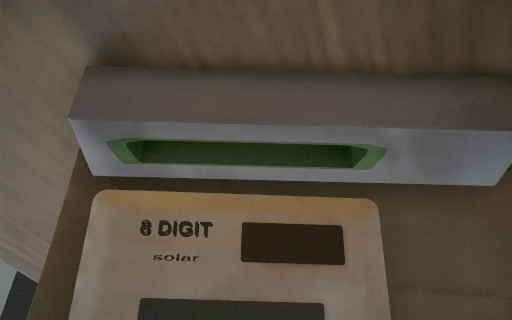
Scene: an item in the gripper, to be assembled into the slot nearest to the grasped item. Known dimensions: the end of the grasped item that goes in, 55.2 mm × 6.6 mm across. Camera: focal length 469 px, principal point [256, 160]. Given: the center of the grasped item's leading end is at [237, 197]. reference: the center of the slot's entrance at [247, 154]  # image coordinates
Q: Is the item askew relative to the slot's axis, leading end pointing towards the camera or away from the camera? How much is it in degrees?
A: Towards, 9°
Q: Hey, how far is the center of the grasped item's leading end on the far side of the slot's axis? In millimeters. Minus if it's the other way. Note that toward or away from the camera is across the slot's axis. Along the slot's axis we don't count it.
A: -10.4
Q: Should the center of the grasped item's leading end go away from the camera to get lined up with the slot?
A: Yes
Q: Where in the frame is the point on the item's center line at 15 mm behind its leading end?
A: [234, 272]
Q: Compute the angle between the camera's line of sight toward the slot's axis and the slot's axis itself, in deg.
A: 51°
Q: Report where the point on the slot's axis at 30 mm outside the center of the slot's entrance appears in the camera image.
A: [243, 270]
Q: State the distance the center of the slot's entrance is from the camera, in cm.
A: 11.3 cm
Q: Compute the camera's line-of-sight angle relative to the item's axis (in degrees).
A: 66°
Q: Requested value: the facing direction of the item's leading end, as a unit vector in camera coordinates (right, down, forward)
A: [0.02, -0.87, 0.48]
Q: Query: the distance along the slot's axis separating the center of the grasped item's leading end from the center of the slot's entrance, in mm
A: 19.3 mm
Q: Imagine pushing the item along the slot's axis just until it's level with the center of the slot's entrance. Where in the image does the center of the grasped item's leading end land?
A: [240, 125]
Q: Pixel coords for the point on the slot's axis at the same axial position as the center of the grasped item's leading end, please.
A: [244, 224]
